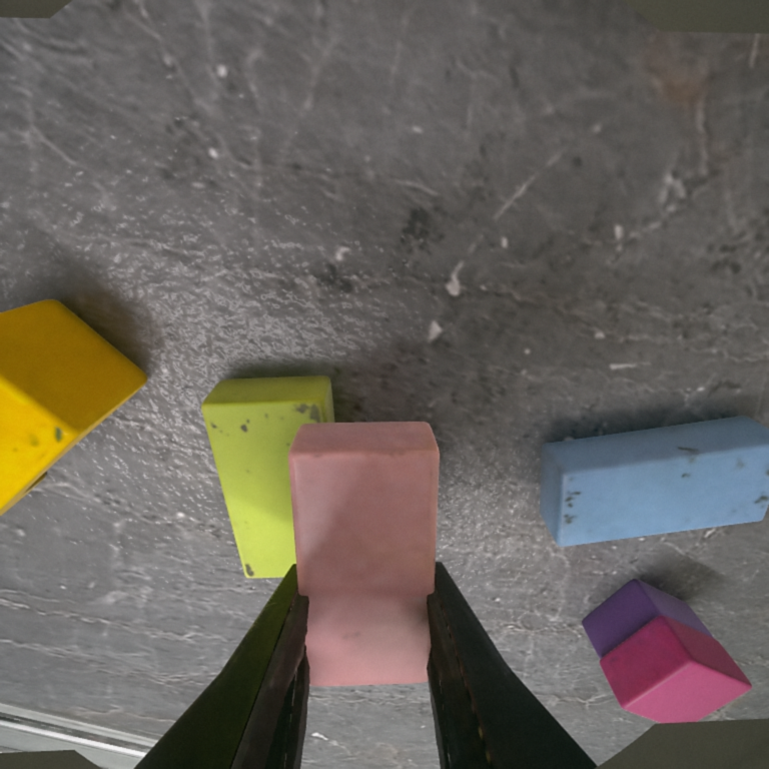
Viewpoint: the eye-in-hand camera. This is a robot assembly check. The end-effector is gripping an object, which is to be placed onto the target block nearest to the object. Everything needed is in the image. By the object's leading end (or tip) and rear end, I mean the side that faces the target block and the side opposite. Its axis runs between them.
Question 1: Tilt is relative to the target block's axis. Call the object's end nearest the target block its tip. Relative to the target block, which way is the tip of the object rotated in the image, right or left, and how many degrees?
Right, 2 degrees
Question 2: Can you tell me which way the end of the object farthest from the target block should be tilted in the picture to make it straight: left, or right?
Right
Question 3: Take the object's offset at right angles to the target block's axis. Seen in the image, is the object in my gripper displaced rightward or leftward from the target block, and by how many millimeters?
Rightward, 23.6 mm
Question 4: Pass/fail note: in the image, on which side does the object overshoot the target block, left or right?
Right
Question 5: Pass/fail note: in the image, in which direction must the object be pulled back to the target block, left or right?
Left
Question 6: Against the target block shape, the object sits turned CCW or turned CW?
CW
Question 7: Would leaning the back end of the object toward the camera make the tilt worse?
Yes
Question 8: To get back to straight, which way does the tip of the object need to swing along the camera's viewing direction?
Toward the camera
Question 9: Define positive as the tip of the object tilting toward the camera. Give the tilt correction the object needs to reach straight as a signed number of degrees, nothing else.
8
